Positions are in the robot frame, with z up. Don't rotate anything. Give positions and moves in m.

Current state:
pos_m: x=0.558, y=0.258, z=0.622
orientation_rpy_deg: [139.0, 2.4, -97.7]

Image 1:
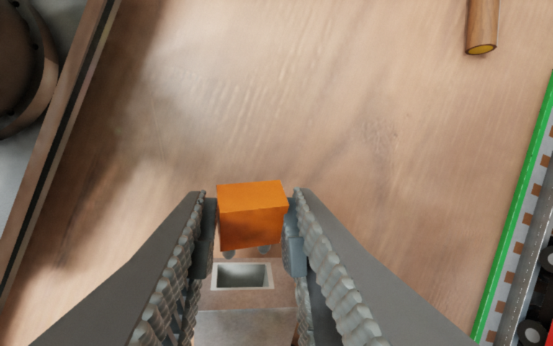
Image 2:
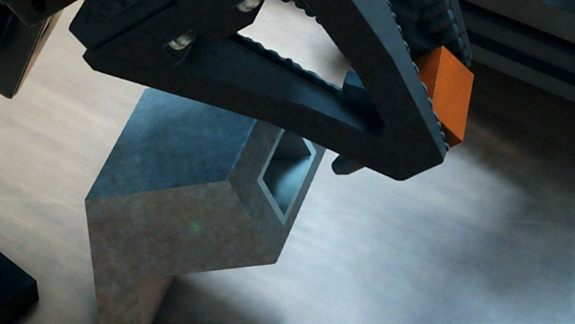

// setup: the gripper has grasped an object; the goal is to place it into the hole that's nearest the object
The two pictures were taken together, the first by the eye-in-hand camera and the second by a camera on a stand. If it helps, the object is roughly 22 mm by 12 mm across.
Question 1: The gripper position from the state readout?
x=0.558, y=0.258, z=0.622

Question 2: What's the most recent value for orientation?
[139.0, 2.4, -97.7]

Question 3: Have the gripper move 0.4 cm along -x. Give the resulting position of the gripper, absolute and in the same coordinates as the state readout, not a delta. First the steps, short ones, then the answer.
Now at x=0.558, y=0.258, z=0.622
Move by x=-0.004, y=0.000, z=0.000
x: 0.558 - 0.004 = 0.554
y: 0.258 + 0.000 = 0.258
z: 0.622 + 0.000 = 0.622
Answer: x=0.554, y=0.258, z=0.622
